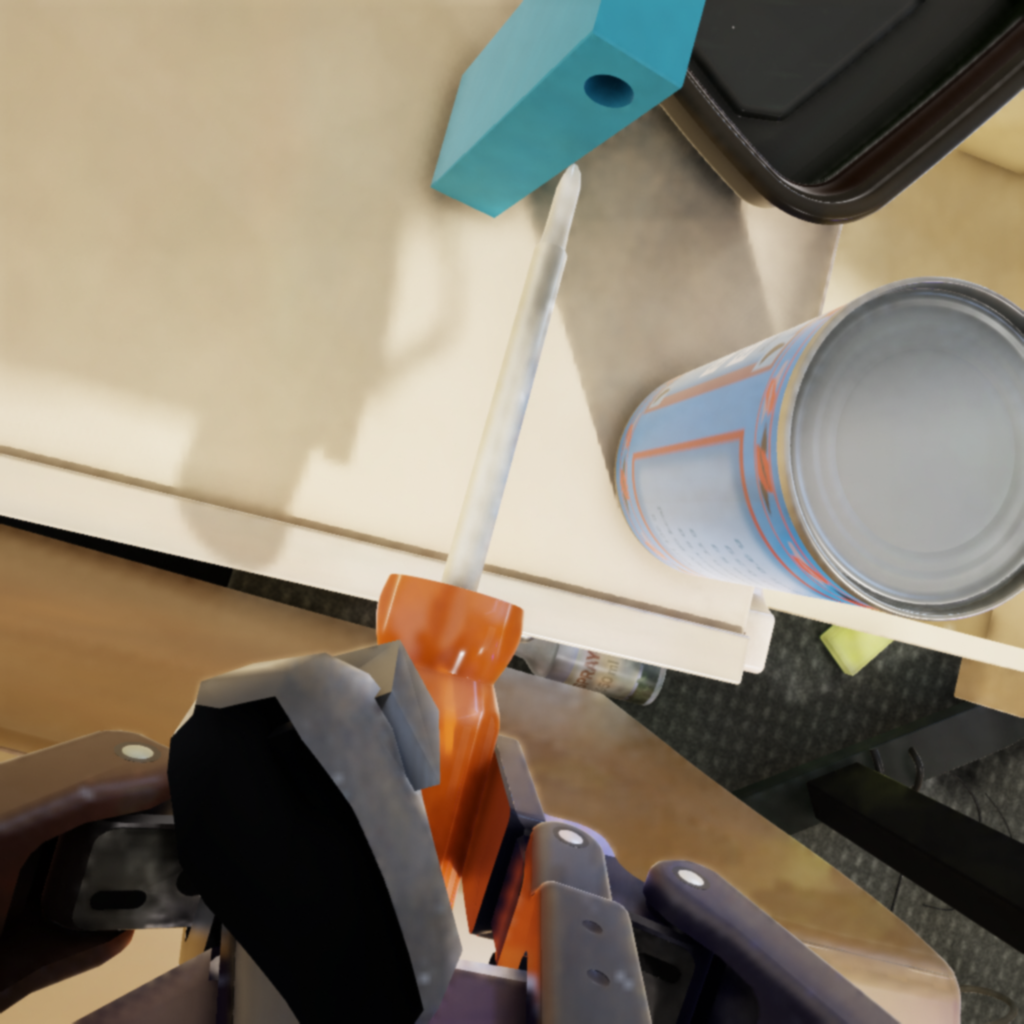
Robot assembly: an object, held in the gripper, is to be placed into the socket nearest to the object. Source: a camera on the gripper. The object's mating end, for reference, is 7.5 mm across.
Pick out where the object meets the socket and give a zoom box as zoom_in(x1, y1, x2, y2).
zoom_in(400, 0, 740, 340)
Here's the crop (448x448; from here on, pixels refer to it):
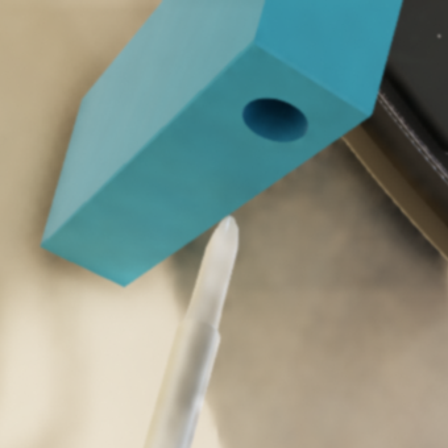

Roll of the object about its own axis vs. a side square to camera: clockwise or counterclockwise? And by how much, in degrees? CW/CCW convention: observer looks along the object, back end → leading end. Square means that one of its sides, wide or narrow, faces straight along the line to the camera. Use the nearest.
11° clockwise

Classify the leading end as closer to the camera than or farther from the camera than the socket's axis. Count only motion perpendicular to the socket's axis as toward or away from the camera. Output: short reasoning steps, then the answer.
Leading end at x=230, y=217, socket at x=275, y=120
Gap along the axis ≈ 20.7 mm
Pushed straight in, it lands at x=261, y=104
Its miss has a component of 11.4 px closer to the camera
Scale that way ≈ 3.54 px/mm
Offset = 11.4 / 3.54 = 3.2 mm
Answer: closer

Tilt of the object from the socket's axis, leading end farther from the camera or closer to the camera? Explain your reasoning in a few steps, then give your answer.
If it were straight, the object would be seen about 62° from end-on
It's seen about 55° from end-on
Its back end leans 62 - 55 = 7° closer to the camera, so its leading end points farther from the camera
Answer: farther

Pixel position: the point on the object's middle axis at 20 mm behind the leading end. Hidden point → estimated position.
x=202, y=320

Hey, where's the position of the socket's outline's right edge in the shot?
x=307, y=130

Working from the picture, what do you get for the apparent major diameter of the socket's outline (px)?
67

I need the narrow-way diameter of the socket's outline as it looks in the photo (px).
41

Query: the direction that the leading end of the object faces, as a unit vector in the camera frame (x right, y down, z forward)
[0.25, -0.95, 0.20]

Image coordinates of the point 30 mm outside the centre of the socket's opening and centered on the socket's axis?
x=231, y=281
